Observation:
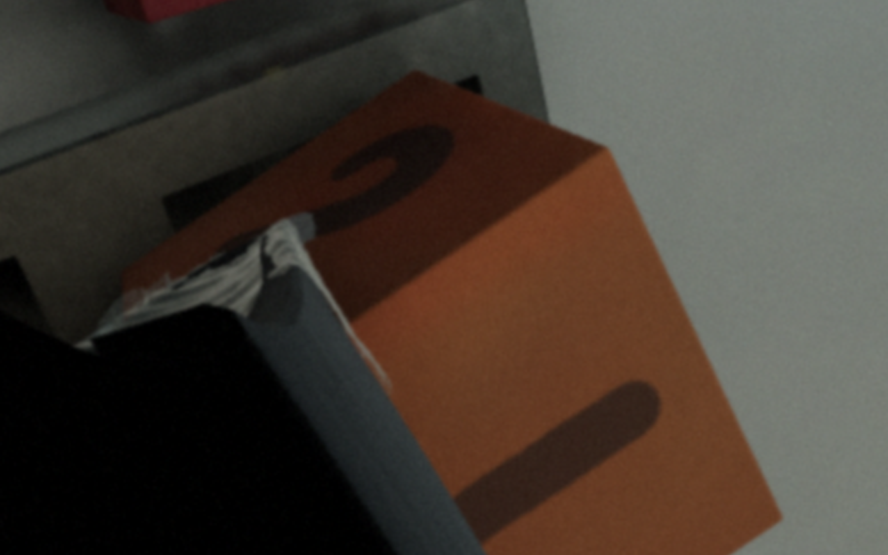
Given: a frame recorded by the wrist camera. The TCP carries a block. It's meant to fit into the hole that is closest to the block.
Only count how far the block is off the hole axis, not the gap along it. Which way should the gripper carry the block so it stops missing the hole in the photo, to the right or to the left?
It should carry it to the right.
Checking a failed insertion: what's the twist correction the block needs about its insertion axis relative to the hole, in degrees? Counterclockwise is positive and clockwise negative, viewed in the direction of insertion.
-15°
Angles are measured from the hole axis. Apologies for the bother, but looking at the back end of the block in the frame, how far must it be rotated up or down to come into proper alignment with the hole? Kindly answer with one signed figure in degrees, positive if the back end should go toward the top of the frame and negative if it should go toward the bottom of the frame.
+3°
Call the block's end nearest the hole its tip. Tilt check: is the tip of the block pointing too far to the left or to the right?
right
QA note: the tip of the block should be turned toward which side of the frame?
Left
